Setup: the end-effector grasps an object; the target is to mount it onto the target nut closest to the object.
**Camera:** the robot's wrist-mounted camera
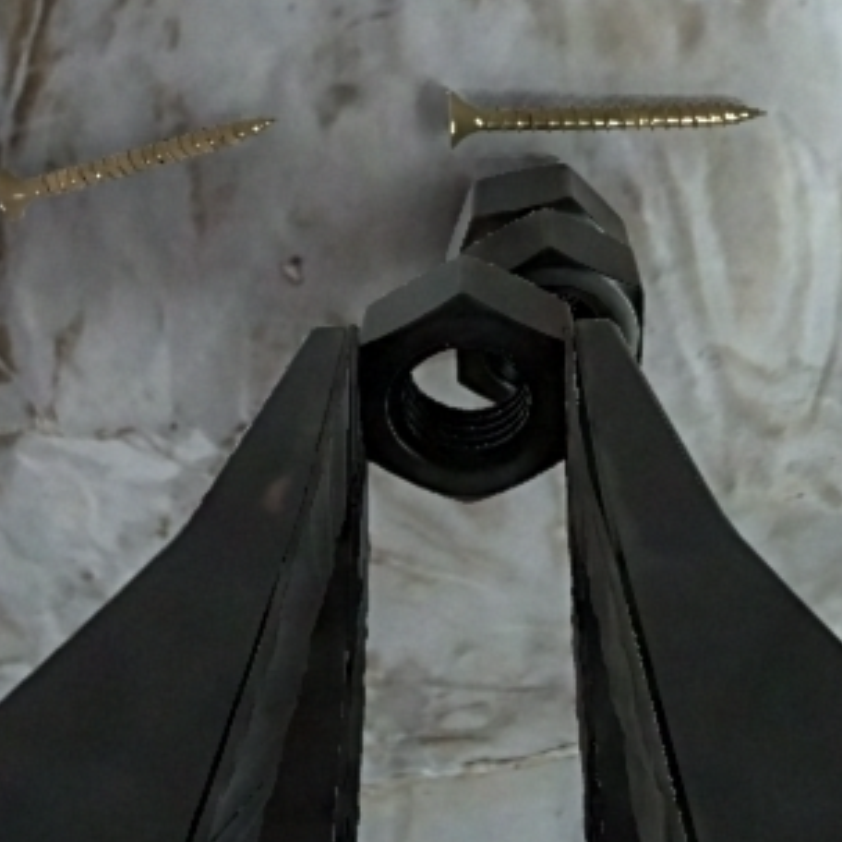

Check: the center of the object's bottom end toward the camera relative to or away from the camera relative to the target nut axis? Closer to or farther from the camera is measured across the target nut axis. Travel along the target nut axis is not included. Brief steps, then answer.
Leading end at [468, 354], target nut at [549, 343]
Gap along the axis ≈ 5.8 mm
Pushed straight on, it lands at [469, 325]
Its miss has a component of 20.6 px toward the camera
Scale that way ≈ 7.49 px/mm
Offset = 20.6 / 7.49 = 2.8 mm
So: toward
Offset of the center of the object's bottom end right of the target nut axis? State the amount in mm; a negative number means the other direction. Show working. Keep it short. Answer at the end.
Leading end at [468, 354], target nut at [549, 343]
Gap along the axis ≈ 5.8 mm
Pushed straight on, it lands at [469, 325]
Its miss has a component of 79.5 px left
Scale that way ≈ 9.16 px/mm
Offset = 79.5 / 9.16 = 8.7 mm
So: -8.7
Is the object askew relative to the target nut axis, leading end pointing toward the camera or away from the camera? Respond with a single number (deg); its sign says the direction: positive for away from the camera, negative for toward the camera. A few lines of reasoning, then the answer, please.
Leading end at [468, 354]
10 mm back along its center line: [466, 399]
If it were straight, that would be at [466, 409]
The difference has a component of 9.4 px toward the camera
At about 8.12 px/mm, that's 9.4 / 8.12 = 1.2 mm
Its rear end leans asin(1.2 / 10) = 7° that way, so its leading end points away from the camera
So: 7
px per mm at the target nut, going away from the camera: 7.4
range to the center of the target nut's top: 12.2 cm
